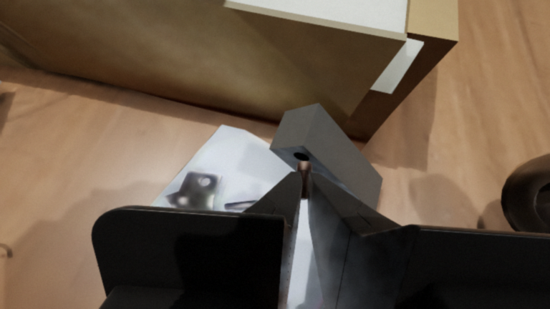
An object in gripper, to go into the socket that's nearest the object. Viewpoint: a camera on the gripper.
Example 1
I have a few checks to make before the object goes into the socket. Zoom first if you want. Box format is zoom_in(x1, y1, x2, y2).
zoom_in(250, 120, 350, 220)
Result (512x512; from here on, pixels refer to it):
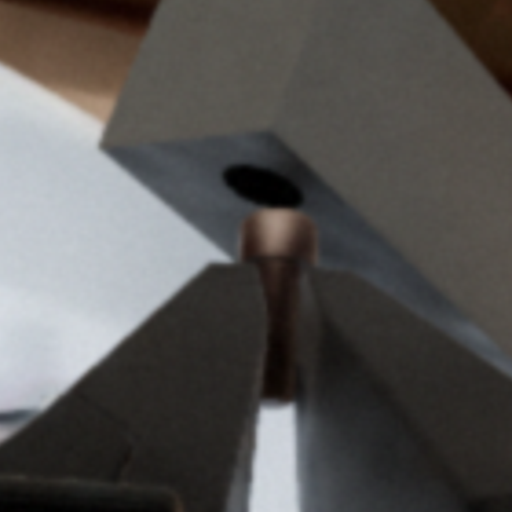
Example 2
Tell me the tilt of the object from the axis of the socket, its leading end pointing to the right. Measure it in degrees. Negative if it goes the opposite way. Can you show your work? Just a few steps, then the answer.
Leading end at [279, 220]
10 mm back along its center line: [273, 330]
If it were straight, that would be at [242, 322]
The difference has a component of 31.9 px to the right
At about 11.91 px/mm, that's 31.9 / 11.91 = 2.7 mm
Its back end leans asin(2.7 / 10) = 16° that way, so its leading end points to the left
So: -16
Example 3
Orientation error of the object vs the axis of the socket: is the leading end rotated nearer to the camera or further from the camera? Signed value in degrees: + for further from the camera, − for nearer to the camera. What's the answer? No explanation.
-1
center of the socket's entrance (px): [262, 187]
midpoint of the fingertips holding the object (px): [265, 326]
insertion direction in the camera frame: [0.35, -0.84, 0.40]
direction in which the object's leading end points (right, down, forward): [0.09, -0.91, 0.40]
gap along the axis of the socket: 2.7 mm
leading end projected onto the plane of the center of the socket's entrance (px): [288, 194]
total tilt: 16°
